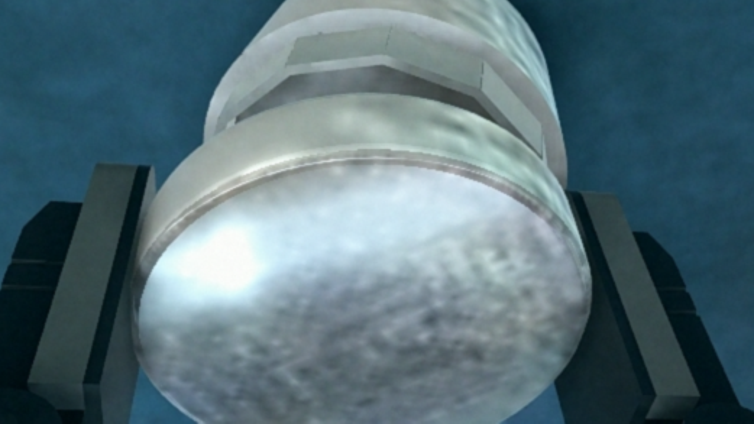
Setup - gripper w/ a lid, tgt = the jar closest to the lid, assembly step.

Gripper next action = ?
Tilt the lid's back end 11.8° to the left, pivoting on its leading end. Then guide it straight on.
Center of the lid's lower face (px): [361, 264]
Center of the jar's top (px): [375, 210]
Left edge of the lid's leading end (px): [139, 247]
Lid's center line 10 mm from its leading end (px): [364, 323]
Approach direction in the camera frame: [0.10, -0.58, 0.81]
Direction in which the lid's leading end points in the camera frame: [-0.09, -0.63, 0.77]
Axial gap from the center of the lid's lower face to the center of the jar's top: 11.3 mm
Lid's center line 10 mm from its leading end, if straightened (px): [348, 319]
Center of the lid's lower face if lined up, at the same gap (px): [362, 263]
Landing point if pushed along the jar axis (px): [374, 211]
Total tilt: 11.9°
